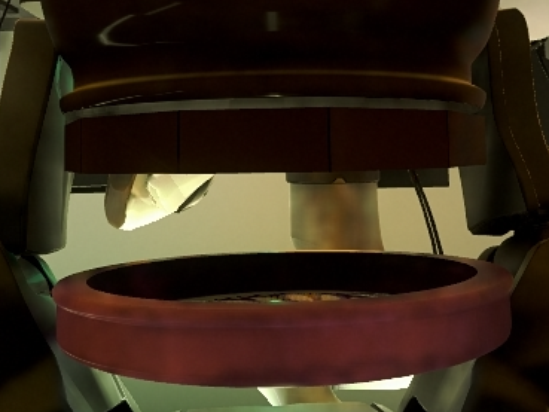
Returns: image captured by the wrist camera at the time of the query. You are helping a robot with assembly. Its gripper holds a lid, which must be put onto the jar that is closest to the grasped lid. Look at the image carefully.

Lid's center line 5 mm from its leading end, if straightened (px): [281, 302]
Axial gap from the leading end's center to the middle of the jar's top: 15.9 mm
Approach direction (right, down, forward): [-0.02, -1.00, 0.08]
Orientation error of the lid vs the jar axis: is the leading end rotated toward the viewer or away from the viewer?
Away
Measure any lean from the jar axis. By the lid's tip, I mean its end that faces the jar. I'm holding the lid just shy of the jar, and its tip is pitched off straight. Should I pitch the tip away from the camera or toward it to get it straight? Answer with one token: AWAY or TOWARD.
TOWARD
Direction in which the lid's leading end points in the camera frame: [-0.03, -0.99, 0.14]
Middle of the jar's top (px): [273, 167]
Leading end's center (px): [280, 269]
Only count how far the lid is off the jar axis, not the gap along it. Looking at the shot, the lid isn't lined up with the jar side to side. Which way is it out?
Right
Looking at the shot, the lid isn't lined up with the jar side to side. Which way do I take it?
Left
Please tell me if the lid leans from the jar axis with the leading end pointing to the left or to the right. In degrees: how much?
Left, 1 deg
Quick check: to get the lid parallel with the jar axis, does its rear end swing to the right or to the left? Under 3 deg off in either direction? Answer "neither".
neither
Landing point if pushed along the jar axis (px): [278, 166]
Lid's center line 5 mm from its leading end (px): [281, 302]
